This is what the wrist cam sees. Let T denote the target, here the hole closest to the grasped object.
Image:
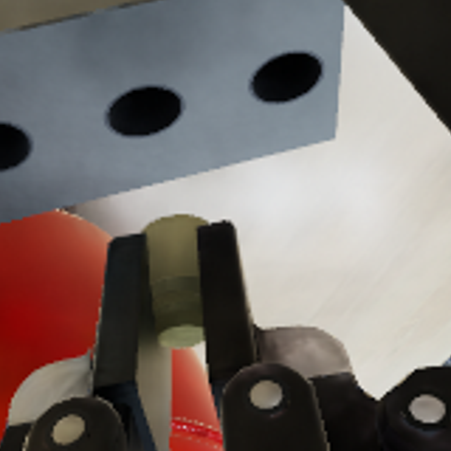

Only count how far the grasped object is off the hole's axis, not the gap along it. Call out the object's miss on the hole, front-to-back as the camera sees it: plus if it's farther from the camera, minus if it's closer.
+3.1 mm
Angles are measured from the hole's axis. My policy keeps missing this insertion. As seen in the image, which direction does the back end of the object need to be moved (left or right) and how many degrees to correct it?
Right, 10.0 degrees
